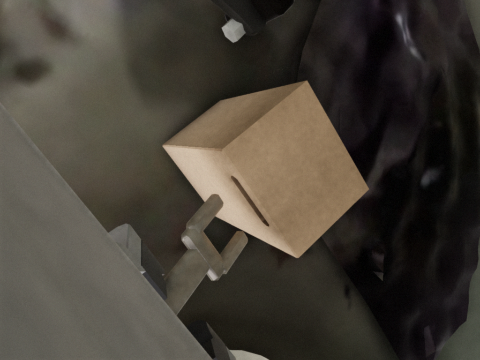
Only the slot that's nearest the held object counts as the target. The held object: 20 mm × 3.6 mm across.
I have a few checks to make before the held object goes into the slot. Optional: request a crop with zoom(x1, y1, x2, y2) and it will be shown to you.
zoom(100, 140, 310, 350)
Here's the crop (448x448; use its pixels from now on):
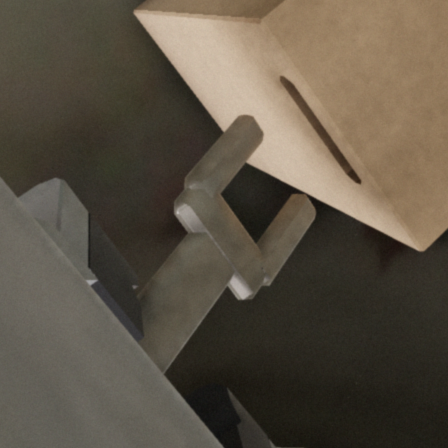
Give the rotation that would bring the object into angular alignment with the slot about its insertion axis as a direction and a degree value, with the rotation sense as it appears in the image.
anticlockwise 2 deg
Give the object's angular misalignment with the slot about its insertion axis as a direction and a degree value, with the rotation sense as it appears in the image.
clockwise 2 deg
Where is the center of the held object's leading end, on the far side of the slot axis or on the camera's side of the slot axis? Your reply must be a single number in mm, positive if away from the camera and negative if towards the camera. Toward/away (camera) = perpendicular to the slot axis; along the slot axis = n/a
+0.3
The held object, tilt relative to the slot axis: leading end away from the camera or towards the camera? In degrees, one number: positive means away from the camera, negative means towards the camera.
+26
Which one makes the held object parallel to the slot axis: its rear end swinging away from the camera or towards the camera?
Away
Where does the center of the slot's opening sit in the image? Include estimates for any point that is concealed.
[321, 131]
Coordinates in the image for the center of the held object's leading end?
[281, 163]
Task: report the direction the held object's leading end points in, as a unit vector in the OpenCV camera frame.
[0.48, -0.58, 0.66]
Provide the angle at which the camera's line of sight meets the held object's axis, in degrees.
54 degrees
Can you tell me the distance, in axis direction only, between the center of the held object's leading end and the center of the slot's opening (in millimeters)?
7.7 mm
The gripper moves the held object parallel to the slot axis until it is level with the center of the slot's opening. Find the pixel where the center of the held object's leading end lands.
[319, 129]
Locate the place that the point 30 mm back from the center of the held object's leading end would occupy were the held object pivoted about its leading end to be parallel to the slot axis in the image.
[121, 304]
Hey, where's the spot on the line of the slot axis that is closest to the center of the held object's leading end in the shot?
[283, 164]
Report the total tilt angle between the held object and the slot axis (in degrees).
28 degrees
